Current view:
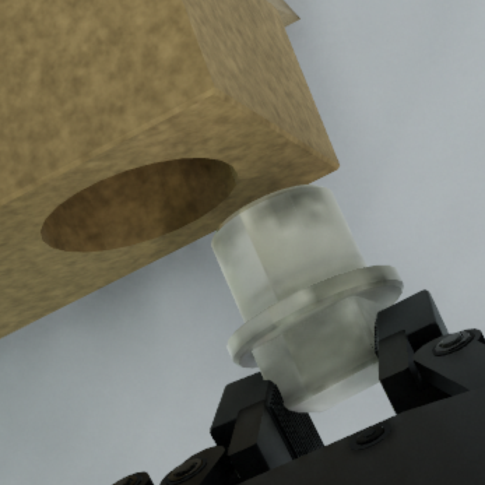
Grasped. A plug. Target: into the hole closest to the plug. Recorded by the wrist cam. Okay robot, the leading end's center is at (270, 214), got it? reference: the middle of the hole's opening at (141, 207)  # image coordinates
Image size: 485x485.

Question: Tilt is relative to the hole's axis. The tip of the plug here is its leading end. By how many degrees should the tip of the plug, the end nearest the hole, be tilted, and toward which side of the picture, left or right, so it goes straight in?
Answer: 3° to the right
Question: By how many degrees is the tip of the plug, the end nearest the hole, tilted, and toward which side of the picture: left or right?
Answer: 3° to the left
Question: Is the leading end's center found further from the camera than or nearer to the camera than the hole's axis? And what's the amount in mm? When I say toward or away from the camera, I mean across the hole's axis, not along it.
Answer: 1.2 mm nearer
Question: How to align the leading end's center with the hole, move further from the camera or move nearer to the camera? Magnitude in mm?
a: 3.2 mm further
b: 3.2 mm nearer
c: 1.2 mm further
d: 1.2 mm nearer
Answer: c
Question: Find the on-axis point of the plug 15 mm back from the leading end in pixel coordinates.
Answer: (310, 304)
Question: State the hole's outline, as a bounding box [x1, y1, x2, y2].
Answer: [40, 157, 237, 252]
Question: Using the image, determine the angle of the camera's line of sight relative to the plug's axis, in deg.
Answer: 72
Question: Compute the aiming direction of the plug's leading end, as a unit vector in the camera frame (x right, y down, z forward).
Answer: [-0.43, -0.86, 0.28]
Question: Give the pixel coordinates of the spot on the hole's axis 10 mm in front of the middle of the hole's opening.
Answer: (162, 267)
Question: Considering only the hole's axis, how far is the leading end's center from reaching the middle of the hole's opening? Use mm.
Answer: 8.4 mm
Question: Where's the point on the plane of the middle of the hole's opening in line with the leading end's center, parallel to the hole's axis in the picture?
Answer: (251, 165)
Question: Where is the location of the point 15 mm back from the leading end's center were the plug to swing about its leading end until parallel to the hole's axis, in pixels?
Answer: (305, 306)
